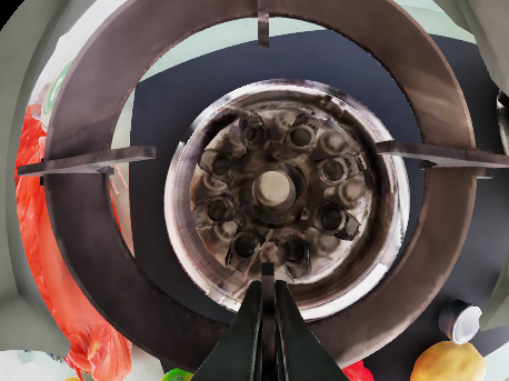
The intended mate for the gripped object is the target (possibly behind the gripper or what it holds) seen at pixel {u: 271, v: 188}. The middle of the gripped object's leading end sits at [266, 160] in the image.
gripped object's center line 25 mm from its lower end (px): [266, 152]
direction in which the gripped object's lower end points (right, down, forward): [0.00, -0.09, 1.00]
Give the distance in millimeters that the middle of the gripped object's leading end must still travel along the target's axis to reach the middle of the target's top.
Hard to tell from nearly end-on: about 32 to 49 mm. A look from the side would settle it.
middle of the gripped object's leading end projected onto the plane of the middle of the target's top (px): [274, 176]
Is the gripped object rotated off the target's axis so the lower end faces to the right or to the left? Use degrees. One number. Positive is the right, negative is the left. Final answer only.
-9
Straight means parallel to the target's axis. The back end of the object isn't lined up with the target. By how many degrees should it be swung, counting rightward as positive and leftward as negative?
-9°
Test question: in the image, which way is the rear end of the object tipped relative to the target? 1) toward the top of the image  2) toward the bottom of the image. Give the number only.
2
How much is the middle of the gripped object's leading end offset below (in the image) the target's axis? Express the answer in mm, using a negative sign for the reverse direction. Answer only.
-9.2
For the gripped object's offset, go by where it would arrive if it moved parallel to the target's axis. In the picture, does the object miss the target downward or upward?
It misses upward in the picture.
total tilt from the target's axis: 13°
